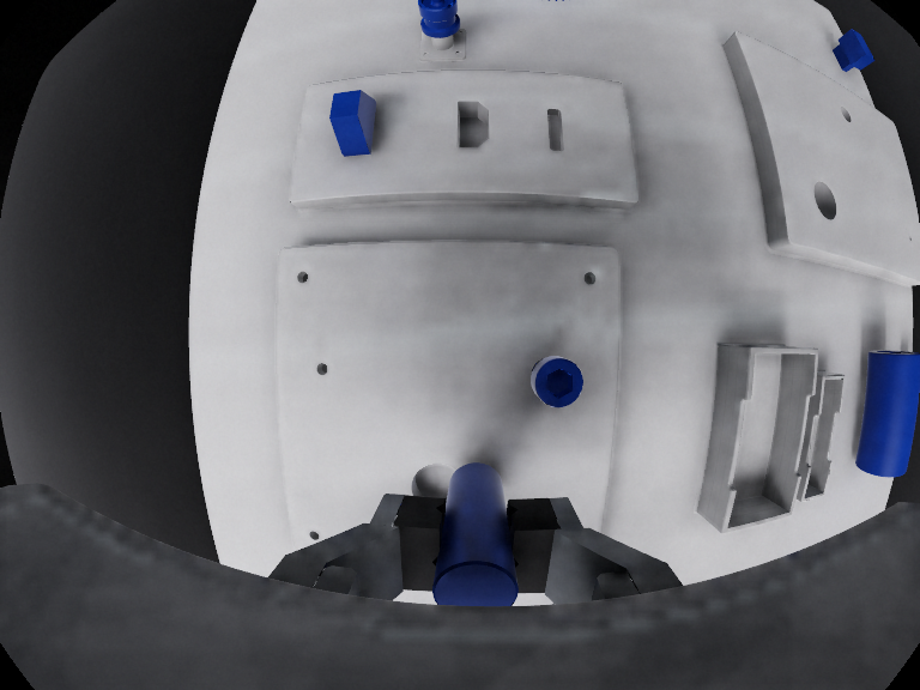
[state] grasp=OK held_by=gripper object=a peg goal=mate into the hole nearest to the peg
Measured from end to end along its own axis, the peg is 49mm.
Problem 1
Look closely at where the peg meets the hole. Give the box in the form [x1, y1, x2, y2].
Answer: [360, 390, 620, 650]
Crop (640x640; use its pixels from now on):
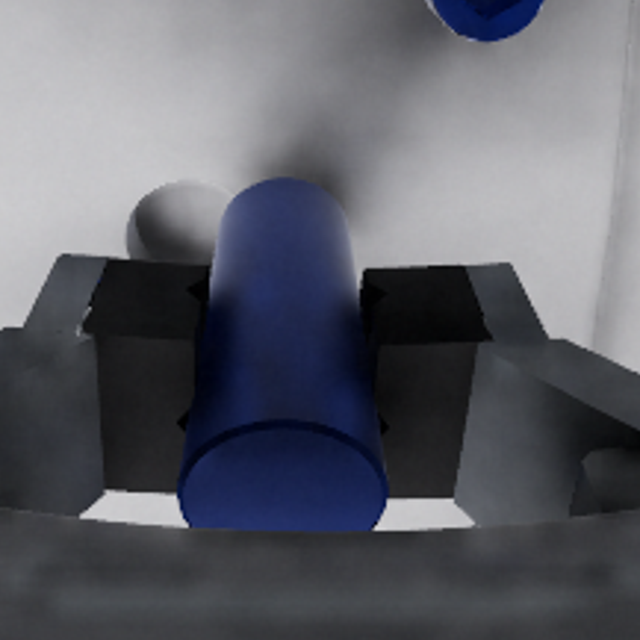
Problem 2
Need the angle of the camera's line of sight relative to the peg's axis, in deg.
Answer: 26 deg
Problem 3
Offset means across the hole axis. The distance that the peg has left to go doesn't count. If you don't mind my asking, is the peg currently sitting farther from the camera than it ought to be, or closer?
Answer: closer
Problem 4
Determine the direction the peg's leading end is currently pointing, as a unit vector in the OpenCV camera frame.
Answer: [0.04, -0.08, 1.00]
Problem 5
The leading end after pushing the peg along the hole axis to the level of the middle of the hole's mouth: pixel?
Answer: (284, 221)
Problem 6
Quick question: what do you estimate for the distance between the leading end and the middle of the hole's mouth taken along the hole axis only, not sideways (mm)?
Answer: 4.7 mm
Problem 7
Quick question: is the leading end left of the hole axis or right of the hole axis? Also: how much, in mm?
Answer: right, 11.3 mm
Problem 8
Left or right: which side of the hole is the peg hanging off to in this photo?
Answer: right
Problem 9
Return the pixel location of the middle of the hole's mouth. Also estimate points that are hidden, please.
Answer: (191, 242)
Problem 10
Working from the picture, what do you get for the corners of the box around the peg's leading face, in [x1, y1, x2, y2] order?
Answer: [218, 176, 349, 291]
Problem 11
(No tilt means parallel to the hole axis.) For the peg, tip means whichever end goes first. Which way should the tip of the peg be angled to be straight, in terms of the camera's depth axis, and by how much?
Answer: Away from the camera, 2°
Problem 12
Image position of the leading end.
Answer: (283, 235)
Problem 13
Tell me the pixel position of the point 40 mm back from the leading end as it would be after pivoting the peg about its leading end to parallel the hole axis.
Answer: (280, 420)
